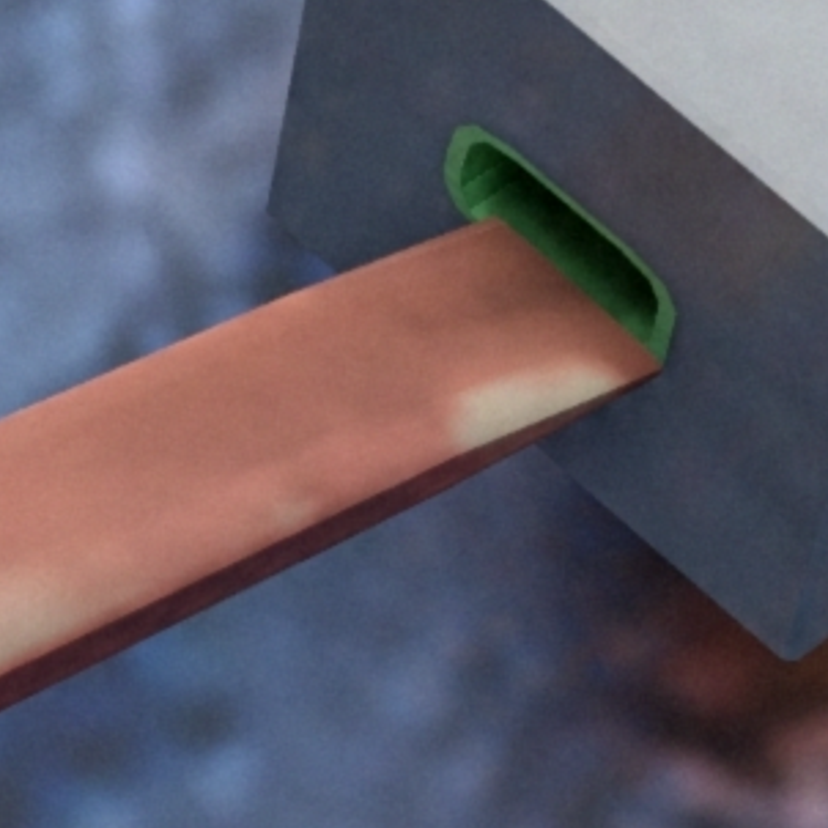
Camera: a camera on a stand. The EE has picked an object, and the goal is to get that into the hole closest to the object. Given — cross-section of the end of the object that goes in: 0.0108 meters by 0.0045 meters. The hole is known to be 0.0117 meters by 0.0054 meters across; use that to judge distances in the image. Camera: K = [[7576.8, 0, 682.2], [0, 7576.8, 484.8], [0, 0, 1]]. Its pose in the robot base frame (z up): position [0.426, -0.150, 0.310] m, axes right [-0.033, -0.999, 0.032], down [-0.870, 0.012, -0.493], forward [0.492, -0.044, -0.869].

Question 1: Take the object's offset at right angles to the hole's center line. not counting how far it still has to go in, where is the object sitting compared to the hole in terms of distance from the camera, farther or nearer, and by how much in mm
nearer, 3 mm
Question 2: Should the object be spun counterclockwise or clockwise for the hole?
Counterclockwise
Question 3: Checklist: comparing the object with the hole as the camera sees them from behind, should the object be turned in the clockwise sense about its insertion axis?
No
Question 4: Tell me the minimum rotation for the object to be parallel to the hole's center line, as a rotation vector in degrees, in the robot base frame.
[-10, -10, 1]
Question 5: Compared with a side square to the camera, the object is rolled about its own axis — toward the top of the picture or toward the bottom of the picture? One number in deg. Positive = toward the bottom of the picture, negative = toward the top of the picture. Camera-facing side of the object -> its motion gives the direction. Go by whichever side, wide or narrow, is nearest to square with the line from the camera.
-31
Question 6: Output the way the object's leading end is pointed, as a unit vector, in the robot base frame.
[0.60, -0.66, -0.44]
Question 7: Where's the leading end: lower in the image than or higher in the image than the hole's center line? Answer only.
Lower
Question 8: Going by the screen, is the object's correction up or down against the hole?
The correction is up on the screen.
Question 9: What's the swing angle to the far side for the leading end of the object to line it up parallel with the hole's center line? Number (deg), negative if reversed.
-13
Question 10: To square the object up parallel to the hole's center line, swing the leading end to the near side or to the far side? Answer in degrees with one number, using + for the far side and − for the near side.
-13
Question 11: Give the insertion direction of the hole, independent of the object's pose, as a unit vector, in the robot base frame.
[0.67, -0.72, -0.21]
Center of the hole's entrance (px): [557, 244]
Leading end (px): [577, 294]
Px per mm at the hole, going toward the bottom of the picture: 23.2
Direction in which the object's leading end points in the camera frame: [0.63, -0.31, 0.71]
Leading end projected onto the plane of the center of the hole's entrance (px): [615, 268]
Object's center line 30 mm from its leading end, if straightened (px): [62, 644]
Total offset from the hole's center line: 4 mm
